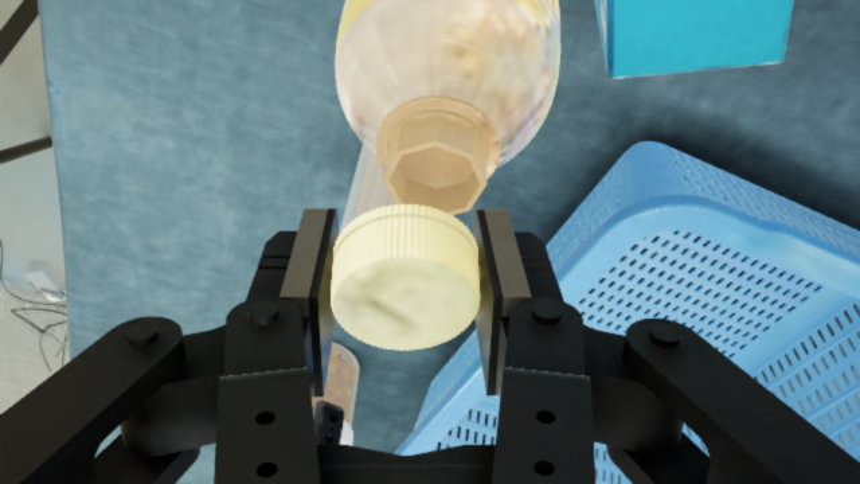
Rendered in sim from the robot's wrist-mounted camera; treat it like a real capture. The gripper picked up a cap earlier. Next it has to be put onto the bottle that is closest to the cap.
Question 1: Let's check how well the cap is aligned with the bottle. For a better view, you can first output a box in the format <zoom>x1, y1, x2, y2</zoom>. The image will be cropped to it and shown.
<zoom>270, 30, 580, 340</zoom>
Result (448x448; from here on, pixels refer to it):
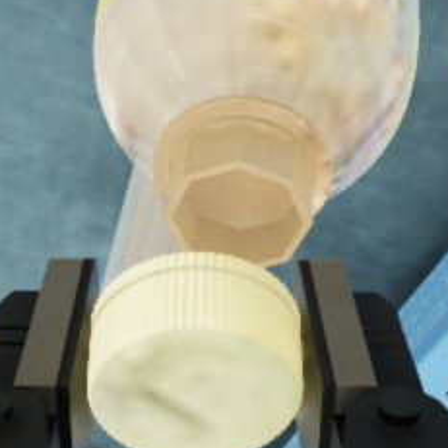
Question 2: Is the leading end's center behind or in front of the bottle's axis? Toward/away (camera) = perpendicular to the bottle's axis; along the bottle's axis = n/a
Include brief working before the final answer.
Leading end at (196, 327), bottle at (237, 220)
Gap along the axis ≈ 30.8 mm
Pushed straight on, it lands at (210, 192)
Its miss has a component of 25.9 px toward the viewer
Scale that way ≈ 4.59 px/mm
Offset = 25.9 / 4.59 = 5.6 mm
Answer: in front
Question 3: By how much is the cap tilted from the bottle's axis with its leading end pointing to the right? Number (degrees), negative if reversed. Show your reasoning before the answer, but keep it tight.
Leading end at (196, 327)
10 mm back along its center line: (196, 379)
If it were straight, that would be at (190, 379)
The difference has a component of 6.0 px to the right
At about 7.19 px/mm, that's 6.0 / 7.19 = 0.8 mm
Its tail end leans asin(0.8 / 10) = 5° that way, so its leading end points to the left
Answer: -5
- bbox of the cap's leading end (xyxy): [90, 250, 299, 395]
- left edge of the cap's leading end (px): (90, 324)
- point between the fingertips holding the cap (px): (195, 334)
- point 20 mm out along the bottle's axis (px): (230, 305)
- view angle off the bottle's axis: 41°
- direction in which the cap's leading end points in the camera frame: [-0.03, -0.71, 0.70]
